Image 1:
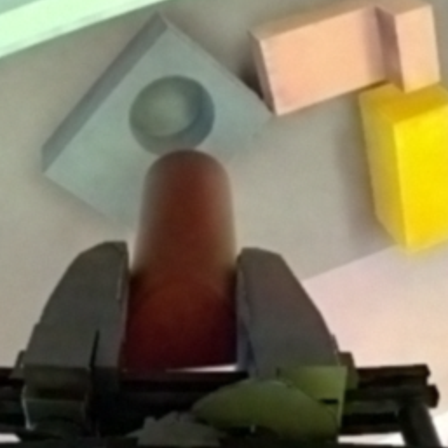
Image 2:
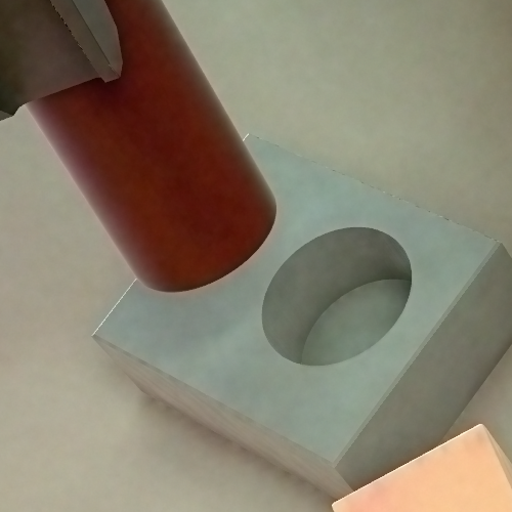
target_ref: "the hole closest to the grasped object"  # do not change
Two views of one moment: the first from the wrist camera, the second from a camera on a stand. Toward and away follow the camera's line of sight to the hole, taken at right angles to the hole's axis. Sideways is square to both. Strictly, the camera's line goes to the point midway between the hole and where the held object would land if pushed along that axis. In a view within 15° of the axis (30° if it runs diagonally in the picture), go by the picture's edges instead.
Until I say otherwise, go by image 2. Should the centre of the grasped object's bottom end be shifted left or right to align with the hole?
Right
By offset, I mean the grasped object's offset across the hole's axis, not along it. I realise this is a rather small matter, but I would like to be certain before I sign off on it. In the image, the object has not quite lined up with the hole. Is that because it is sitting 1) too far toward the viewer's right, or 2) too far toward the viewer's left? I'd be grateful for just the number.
2
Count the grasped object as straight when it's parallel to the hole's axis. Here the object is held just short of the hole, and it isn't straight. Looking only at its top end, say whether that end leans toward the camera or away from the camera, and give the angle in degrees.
Away from the camera, 11°
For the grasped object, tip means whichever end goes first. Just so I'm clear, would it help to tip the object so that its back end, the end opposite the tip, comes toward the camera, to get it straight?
Yes
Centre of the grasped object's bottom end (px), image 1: (187, 188)
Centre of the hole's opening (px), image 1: (172, 117)
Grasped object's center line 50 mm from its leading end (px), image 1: (184, 291)
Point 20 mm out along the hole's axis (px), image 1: (185, 142)
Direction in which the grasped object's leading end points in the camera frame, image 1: [0.00, -0.50, 0.87]
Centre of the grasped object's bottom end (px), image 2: (205, 236)
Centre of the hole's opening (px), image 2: (335, 295)
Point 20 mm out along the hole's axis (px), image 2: (287, 231)
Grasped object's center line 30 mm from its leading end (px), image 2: (122, 102)
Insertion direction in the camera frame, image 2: [0.42, 0.49, 0.77]
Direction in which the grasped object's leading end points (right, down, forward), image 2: [0.42, 0.66, 0.63]
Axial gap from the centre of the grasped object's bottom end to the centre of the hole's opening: 24.4 mm
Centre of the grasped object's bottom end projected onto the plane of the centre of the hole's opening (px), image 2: (267, 314)
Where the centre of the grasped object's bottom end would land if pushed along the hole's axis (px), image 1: (171, 153)
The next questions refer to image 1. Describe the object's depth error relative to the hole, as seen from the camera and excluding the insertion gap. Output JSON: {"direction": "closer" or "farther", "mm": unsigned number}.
{"direction": "farther", "mm": 12.0}
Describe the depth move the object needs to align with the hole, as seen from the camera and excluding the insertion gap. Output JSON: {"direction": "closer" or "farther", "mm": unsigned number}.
{"direction": "closer", "mm": 12.0}
